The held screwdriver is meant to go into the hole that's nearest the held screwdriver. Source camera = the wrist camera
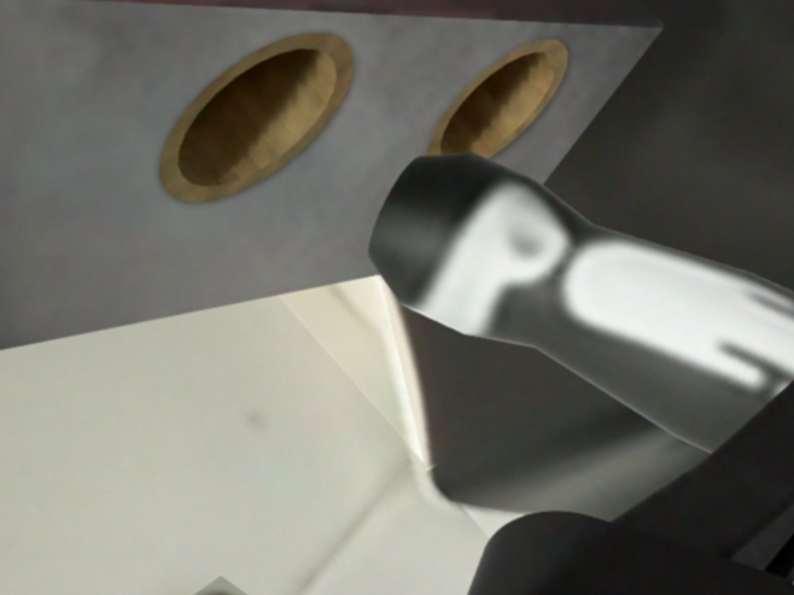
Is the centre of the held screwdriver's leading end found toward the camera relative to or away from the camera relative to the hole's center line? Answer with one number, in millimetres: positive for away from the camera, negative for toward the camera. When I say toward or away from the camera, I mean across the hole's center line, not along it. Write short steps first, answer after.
Leading end at (397, 209), hole at (259, 118)
Gap along the axis ≈ 18.4 mm
Pushed straight in, it lands at (305, 106)
Its miss has a component of 20.1 px away from the camera
Scale that way ≈ 3.92 px/mm
Offset = 20.1 / 3.92 = 5.1 mm
Final answer: 5.1
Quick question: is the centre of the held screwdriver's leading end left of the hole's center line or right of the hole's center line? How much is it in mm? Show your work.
Leading end at (397, 209), hole at (259, 118)
Gap along the axis ≈ 18.4 mm
Pushed straight in, it lands at (305, 106)
Its miss has a component of 41.7 px right
Scale that way ≈ 8.38 px/mm
Offset = 41.7 / 8.38 = 5.0 mm
Final answer: Right, 5.0 mm
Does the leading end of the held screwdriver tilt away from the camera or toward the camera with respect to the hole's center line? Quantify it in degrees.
Toward, 7°
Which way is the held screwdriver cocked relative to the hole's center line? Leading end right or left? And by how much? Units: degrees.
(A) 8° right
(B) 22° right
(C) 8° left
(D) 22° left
D
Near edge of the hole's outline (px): (227, 83)
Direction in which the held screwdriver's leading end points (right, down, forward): [-0.91, -0.40, 0.11]
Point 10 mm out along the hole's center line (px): (310, 175)
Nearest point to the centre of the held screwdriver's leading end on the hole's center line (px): (353, 224)
